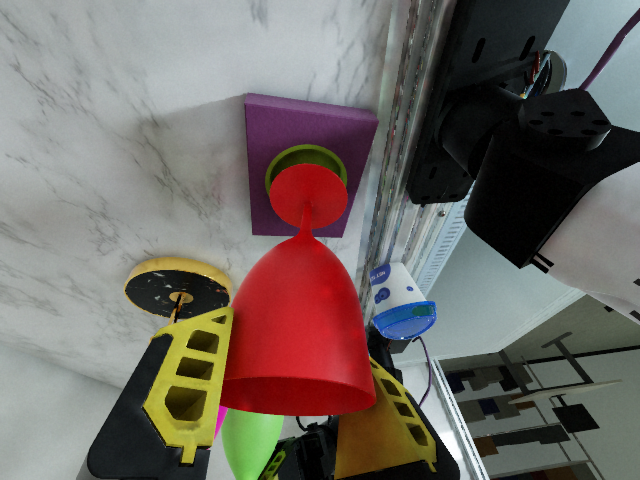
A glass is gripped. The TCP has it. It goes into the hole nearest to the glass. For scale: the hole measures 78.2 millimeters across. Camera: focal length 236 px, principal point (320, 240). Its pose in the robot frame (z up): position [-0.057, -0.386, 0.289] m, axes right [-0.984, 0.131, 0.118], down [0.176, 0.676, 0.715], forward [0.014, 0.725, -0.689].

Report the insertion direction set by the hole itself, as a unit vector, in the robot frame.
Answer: [0.00, 0.00, -1.00]

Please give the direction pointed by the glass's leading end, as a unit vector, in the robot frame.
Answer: [-0.14, 0.03, -0.99]

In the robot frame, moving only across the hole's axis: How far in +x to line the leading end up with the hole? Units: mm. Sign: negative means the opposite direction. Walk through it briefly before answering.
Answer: Move right ≈ 0.3 mm, along [-1.00, 0.05, 0.00]
Move away from the camera ≈ 0.9 mm, along [0.05, 1.00, 0.00]
x: 0.3 × -1.0 + 0.9 × 0.05 = -0.3 mm
Final answer: -0.3

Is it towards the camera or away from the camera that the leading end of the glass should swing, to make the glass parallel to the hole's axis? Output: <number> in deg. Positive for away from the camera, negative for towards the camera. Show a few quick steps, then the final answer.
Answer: Leading end at (308, 199)
50 mm back along its center line: (305, 234)
If it were straight, that would be at (313, 235)
The difference has a component of 1.1 px towards the camera
At about 0.85 px/mm, that's 1.1 / 0.85 = 1.3 mm
Its tail end leans asin(1.3 / 50) = 1° that way, so its leading end points away from the camera
Final answer: -1

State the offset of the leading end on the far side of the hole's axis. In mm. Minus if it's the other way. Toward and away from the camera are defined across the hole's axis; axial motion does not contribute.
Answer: -0.9

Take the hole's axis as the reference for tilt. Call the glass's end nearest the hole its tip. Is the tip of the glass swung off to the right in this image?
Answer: Yes.

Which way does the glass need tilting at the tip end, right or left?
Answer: Left

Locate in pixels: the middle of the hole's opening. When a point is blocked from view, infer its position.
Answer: (306, 184)

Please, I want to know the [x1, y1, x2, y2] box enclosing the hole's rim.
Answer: [269, 149, 343, 213]

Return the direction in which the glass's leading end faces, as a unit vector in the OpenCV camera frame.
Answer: [0.03, -0.71, 0.70]

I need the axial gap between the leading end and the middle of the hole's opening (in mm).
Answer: 27.3 mm

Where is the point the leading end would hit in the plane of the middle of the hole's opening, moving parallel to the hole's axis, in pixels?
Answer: (306, 184)
